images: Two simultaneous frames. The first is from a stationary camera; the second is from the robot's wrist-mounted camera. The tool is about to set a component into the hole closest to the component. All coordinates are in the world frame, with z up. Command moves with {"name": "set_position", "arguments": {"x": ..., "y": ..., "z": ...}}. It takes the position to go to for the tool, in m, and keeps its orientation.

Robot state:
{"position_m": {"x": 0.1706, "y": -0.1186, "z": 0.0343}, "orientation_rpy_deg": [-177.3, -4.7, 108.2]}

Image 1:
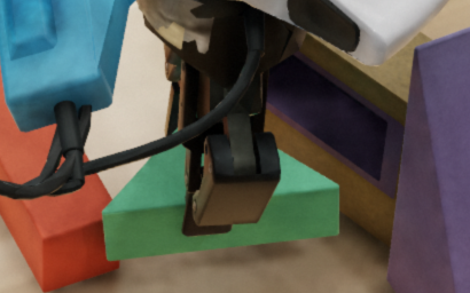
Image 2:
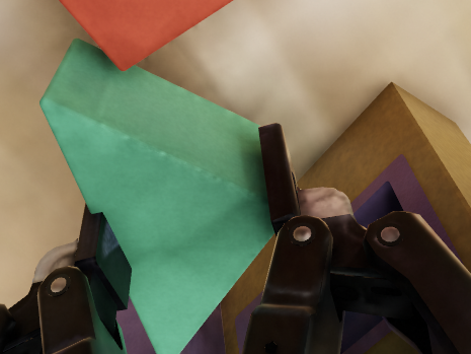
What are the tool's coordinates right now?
{"x": 0.1706, "y": -0.1186, "z": 0.0343}
